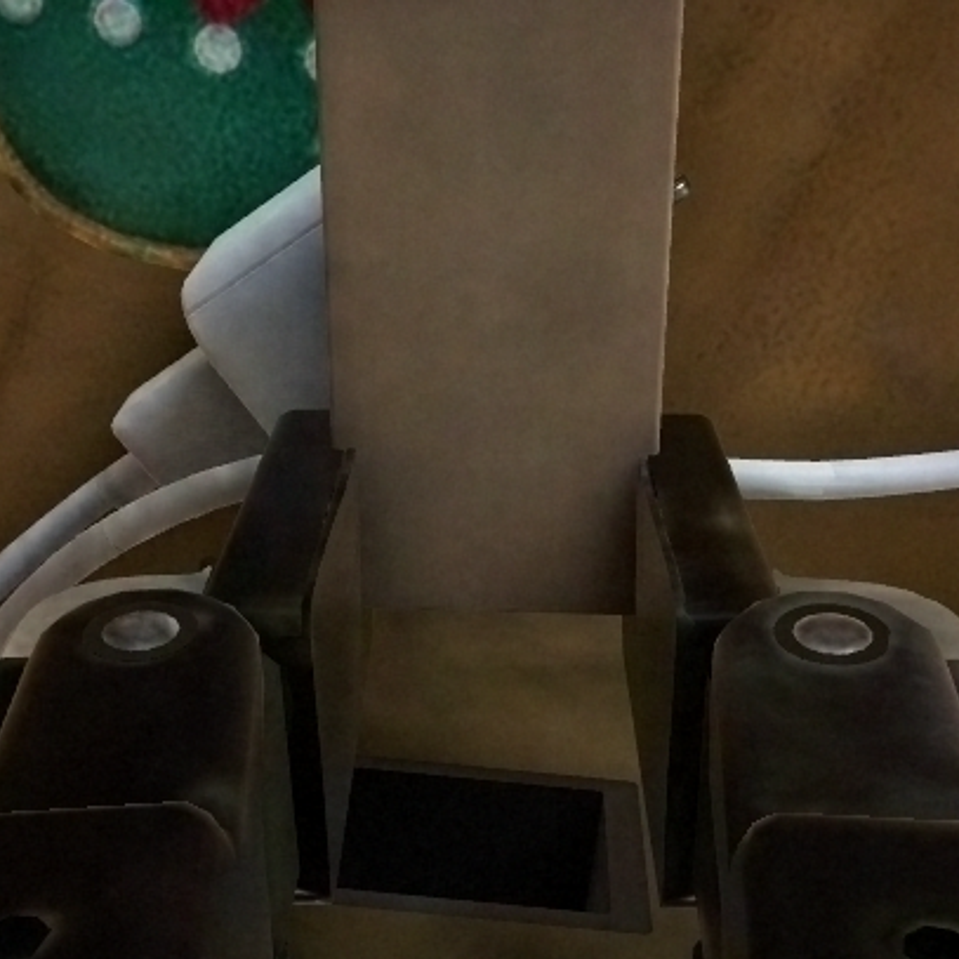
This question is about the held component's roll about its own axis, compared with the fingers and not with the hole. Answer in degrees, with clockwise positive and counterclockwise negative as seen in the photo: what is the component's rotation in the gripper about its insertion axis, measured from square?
+2.7°
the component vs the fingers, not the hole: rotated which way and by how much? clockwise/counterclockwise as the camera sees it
clockwise, 2.7°
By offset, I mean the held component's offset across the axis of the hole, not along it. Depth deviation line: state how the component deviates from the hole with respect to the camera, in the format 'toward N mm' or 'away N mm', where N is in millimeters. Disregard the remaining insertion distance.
away 2.6 mm
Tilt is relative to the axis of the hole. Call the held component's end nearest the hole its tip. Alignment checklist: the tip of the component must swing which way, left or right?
left
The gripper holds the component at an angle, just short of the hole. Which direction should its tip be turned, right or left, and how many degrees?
Left, 5.2 degrees
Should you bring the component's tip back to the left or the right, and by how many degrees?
The left, 5.2°
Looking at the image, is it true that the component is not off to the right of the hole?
No
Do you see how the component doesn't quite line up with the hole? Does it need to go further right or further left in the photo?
It needs to go further left.
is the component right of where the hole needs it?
yes
